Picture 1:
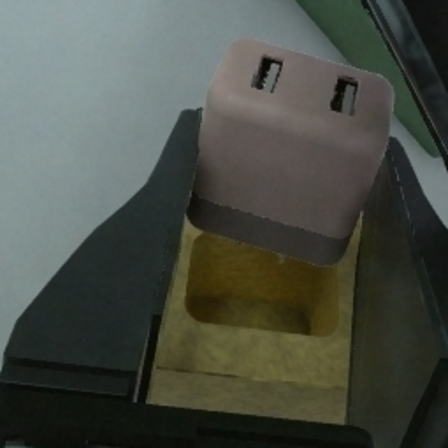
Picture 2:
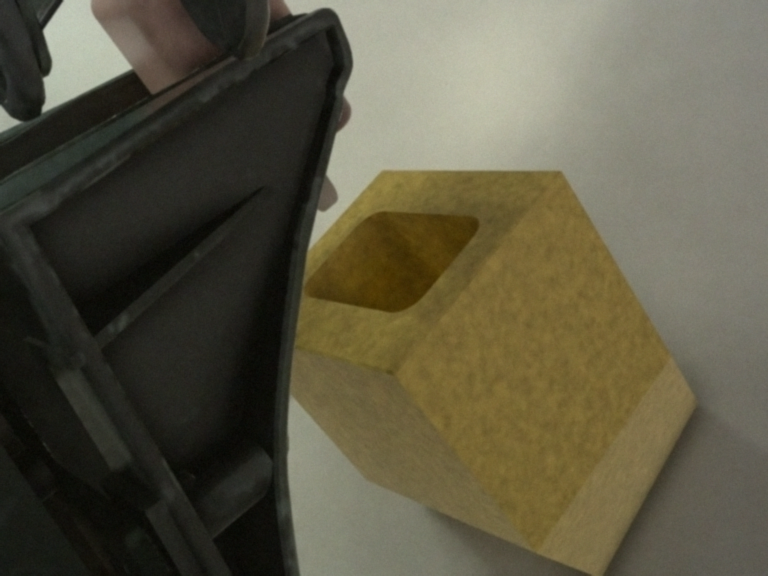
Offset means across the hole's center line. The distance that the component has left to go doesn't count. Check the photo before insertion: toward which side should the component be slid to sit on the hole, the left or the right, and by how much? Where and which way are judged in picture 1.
The right, 4.0 mm
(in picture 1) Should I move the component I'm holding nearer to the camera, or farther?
I should move it farther.
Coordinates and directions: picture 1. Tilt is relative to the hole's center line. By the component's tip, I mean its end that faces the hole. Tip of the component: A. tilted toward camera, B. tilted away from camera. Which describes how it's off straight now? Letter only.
A
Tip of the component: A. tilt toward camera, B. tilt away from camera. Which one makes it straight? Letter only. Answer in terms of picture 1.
B
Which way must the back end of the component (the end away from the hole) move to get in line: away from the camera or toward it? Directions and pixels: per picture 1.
Toward it
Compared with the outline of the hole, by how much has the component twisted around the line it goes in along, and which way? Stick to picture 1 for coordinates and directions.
Clockwise, 11°.
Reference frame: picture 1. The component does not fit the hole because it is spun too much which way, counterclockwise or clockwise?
clockwise
